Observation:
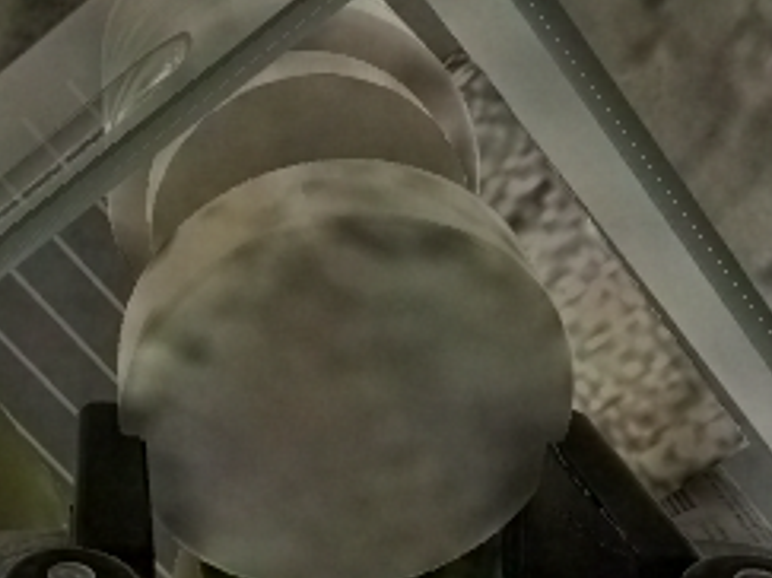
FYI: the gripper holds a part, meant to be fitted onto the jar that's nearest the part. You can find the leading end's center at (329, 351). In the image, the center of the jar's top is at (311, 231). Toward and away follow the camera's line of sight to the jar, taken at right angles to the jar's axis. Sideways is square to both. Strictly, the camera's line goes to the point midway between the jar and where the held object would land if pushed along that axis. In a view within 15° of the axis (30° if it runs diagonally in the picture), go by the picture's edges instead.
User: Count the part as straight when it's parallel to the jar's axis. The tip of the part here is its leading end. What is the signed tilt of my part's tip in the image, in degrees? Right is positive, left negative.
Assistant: 3°

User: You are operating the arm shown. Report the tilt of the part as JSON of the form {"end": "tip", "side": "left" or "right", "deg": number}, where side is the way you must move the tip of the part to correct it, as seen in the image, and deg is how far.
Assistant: {"end": "tip", "side": "left", "deg": 3}

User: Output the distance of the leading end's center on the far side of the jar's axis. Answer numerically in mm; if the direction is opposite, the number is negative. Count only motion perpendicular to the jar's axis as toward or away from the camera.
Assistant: 2.6

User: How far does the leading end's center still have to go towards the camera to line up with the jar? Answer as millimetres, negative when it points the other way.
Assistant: 2.6

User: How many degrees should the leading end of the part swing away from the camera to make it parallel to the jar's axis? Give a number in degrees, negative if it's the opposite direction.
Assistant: 6
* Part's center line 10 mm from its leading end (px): (342, 399)
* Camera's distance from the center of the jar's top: 19.3 cm
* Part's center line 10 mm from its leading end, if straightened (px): (343, 390)
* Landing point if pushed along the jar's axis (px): (295, 258)
